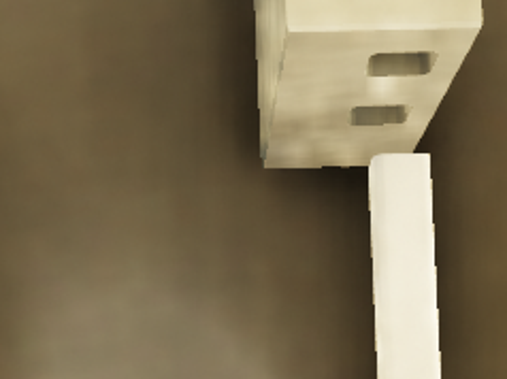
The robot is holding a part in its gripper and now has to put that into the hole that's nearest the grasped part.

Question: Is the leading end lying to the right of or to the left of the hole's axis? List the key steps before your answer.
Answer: Leading end at (398, 162), hole at (378, 115)
Gap along the axis ≈ 6.1 mm
Pushed straight in, it lands at (396, 114)
Its miss has a component of 17.2 px right
Scale that way ≈ 8.0 px/mm
Offset = 17.2 / 8.0 = 2.2 mm
=> Right
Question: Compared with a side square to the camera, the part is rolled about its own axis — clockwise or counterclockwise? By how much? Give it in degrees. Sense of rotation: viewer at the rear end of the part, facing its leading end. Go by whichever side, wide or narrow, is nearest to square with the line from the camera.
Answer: 9° clockwise
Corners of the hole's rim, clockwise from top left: (352, 106), (414, 104), (404, 124), (345, 125)
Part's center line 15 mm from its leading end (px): (404, 279)
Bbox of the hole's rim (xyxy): [345, 104, 414, 125]
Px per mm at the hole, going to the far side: 2.5
